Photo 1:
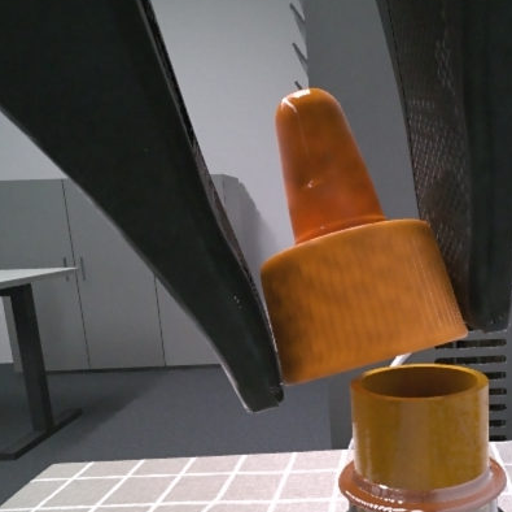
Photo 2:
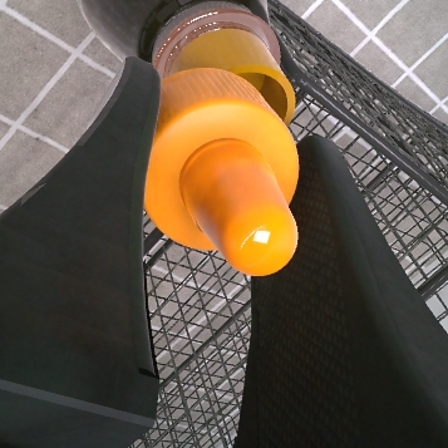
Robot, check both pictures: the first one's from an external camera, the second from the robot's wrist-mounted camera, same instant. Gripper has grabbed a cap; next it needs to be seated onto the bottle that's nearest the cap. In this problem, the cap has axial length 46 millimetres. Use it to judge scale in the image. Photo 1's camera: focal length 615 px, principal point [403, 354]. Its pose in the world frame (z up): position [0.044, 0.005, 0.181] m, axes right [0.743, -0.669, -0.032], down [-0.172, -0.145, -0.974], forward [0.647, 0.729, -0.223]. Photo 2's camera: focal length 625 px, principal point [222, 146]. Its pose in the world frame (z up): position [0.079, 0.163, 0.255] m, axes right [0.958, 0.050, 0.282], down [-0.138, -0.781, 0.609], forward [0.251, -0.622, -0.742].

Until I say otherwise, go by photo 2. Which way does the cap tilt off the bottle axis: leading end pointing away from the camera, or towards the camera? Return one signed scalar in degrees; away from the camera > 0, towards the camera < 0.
+18
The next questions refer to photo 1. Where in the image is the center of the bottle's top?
[419, 380]
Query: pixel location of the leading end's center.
[377, 361]
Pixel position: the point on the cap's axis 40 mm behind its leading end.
[313, 130]
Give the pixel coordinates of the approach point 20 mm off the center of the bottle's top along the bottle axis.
[416, 270]
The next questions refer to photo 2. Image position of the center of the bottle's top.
[241, 114]
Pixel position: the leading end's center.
[200, 142]
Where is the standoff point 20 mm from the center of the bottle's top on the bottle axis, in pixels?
[272, 174]
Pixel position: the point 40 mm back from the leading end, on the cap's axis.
[257, 232]
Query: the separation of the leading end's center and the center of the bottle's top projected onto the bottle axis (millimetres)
5.8 mm
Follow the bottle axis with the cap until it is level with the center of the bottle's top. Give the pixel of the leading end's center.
[193, 126]
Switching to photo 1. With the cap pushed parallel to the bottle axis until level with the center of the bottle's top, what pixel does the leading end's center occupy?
[378, 394]
